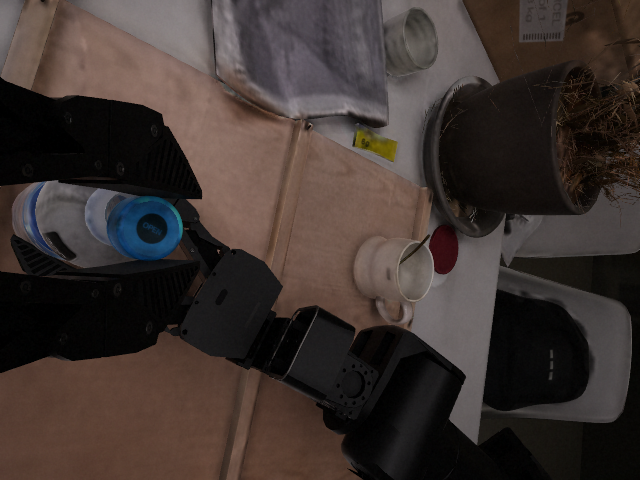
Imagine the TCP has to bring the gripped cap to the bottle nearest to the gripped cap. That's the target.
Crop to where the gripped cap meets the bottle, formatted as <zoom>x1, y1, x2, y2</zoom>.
<zoom>70, 170, 190, 290</zoom>
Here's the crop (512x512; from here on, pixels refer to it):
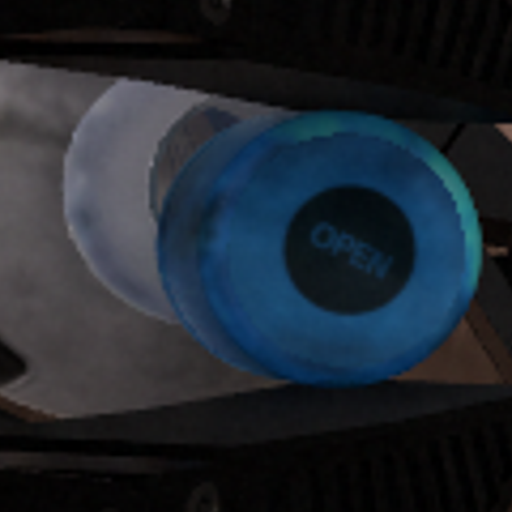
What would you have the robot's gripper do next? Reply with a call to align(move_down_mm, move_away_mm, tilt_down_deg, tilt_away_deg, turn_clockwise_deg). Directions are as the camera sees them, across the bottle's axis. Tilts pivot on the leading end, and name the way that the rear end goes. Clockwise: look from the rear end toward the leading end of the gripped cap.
align(-6.3, -3.5, -1, 1, 0)
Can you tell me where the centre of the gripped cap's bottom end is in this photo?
[300, 245]
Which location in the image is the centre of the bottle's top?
[258, 191]
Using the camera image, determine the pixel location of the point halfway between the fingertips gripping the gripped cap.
[445, 252]
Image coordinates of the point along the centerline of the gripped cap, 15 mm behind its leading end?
[344, 249]
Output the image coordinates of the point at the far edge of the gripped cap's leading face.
[433, 244]
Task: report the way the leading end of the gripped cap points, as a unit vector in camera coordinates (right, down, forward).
[-0.65, -0.05, 0.76]
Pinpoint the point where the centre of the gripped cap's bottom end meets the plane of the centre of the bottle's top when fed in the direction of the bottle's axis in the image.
[290, 245]
